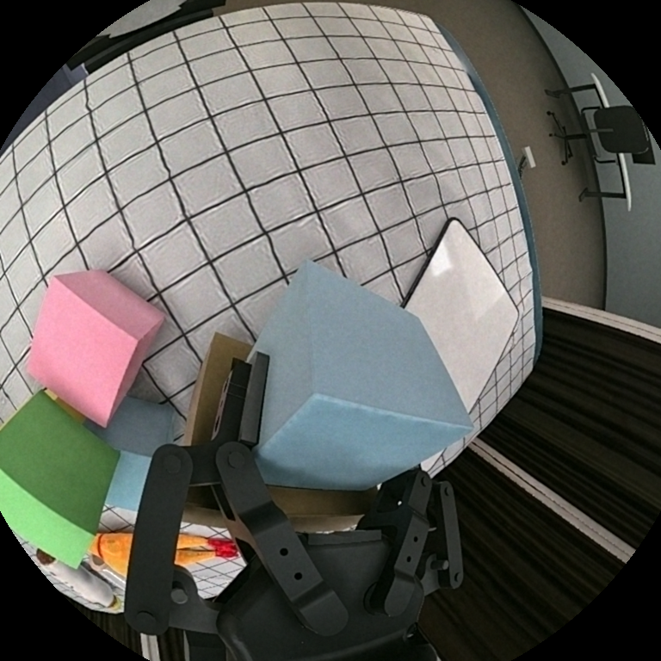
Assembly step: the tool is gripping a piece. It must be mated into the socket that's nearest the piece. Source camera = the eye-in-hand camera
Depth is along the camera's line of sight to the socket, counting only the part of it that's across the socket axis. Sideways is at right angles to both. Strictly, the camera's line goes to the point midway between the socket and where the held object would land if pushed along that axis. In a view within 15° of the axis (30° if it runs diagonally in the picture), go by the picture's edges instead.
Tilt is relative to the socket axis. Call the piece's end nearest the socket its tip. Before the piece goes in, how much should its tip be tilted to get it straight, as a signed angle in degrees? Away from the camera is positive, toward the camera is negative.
-5°
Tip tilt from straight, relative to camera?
5° away from the camera.
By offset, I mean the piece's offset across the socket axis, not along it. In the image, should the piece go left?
Yes
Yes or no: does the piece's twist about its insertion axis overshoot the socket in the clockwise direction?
Yes
